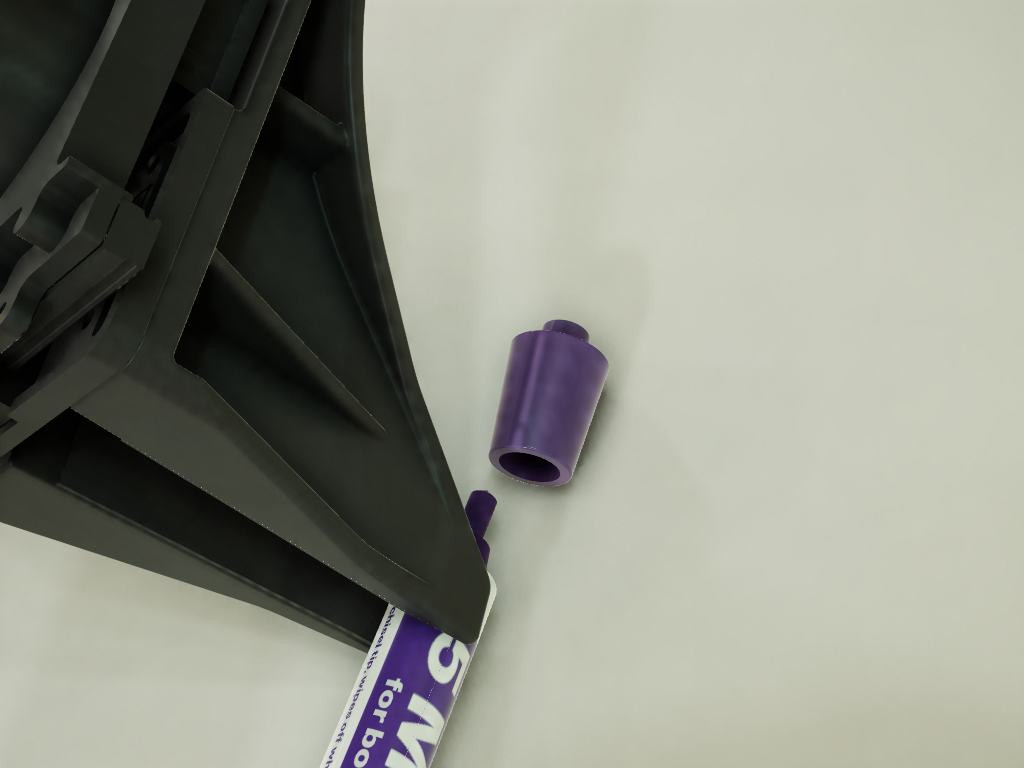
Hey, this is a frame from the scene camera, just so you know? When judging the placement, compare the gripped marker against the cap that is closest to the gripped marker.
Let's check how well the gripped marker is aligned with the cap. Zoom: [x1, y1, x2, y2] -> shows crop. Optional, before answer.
[360, 380, 590, 610]
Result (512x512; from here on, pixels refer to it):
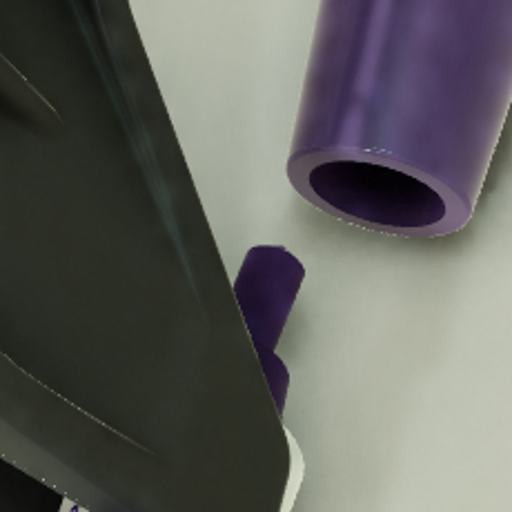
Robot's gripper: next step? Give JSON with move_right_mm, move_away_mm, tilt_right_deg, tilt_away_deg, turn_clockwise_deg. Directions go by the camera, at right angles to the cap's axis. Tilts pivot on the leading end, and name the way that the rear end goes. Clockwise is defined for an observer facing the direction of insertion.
{"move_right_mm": 6.1, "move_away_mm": -4.7, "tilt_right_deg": 5, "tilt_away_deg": 11, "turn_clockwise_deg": 0}
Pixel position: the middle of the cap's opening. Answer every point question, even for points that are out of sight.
(377, 194)
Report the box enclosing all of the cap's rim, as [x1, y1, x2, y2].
[308, 160, 445, 227]
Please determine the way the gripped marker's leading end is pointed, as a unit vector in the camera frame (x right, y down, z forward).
[0.31, -0.74, 0.60]
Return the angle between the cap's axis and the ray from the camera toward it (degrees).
66°
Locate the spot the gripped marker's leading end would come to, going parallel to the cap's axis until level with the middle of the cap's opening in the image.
(297, 196)
